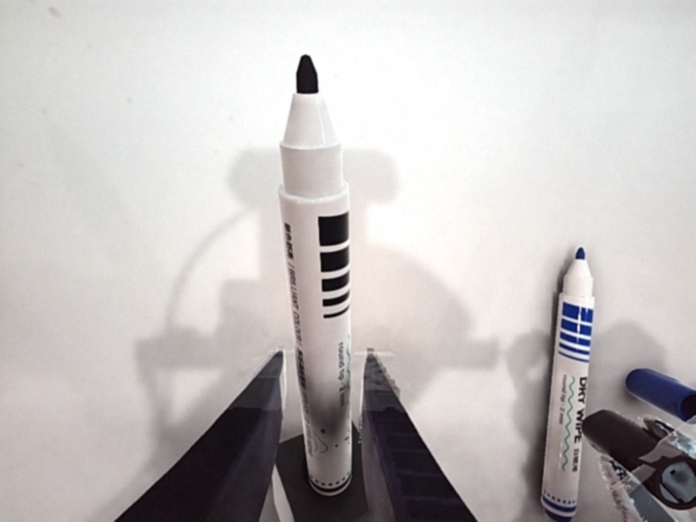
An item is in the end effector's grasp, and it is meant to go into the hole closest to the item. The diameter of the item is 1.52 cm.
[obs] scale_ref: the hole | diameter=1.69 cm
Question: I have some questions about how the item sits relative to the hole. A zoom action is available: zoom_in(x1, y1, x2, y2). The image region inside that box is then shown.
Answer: zoom_in(190, 302, 410, 522)
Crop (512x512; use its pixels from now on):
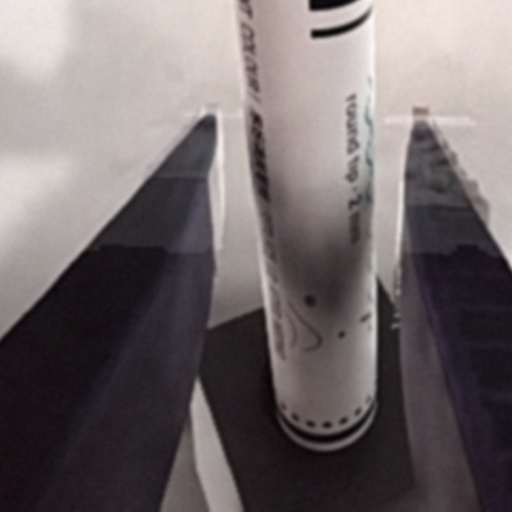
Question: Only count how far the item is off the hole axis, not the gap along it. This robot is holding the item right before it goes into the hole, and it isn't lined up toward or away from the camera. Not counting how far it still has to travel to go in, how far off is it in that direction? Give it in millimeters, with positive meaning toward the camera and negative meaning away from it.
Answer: +5 mm
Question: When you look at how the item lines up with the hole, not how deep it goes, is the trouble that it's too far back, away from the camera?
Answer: No
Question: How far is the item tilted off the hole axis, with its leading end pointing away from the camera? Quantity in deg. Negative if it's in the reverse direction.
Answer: 1
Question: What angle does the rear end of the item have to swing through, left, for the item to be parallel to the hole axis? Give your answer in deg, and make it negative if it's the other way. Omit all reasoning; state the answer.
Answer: -3
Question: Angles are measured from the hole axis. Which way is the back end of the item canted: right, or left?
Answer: It's canted left.
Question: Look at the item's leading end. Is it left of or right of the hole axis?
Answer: right
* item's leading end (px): (327, 415)
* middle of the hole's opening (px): (311, 385)
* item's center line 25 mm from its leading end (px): (321, 319)
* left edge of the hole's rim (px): (258, 384)
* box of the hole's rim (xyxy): [258, 337, 363, 439]
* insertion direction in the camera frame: [-0.05, 0.86, 0.51]
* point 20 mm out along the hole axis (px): (313, 308)
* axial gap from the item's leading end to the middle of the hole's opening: 1 mm
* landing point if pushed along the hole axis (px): (327, 419)
